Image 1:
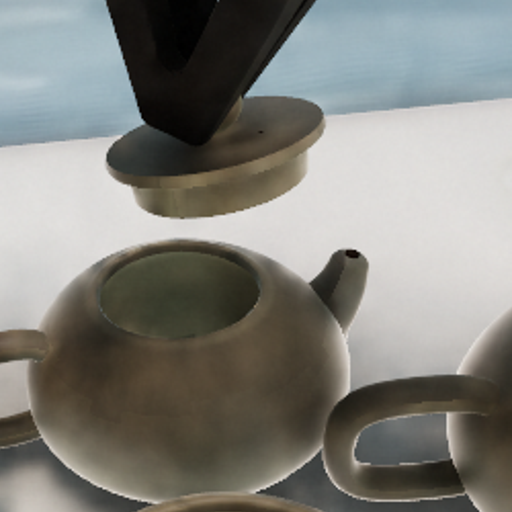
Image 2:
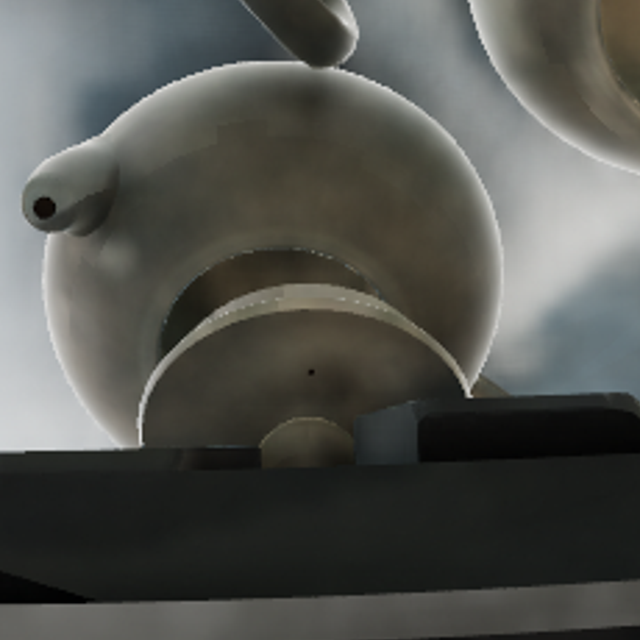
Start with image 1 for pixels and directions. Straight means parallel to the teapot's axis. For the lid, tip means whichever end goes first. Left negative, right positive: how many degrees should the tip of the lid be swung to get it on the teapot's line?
-7°
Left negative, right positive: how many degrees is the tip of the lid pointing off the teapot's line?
7°
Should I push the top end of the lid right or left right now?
Right
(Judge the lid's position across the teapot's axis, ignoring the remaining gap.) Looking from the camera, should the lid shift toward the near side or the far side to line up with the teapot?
Far side
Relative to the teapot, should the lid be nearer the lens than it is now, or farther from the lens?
Farther
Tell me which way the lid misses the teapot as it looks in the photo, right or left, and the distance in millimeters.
Right, 11 millimeters
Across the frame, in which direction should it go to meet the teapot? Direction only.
left
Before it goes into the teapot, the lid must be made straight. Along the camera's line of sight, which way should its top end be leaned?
Toward the camera
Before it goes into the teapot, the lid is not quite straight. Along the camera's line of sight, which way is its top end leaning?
Away from the camera
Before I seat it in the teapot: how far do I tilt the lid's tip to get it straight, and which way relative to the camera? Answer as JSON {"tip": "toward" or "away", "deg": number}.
{"tip": "away", "deg": 7}
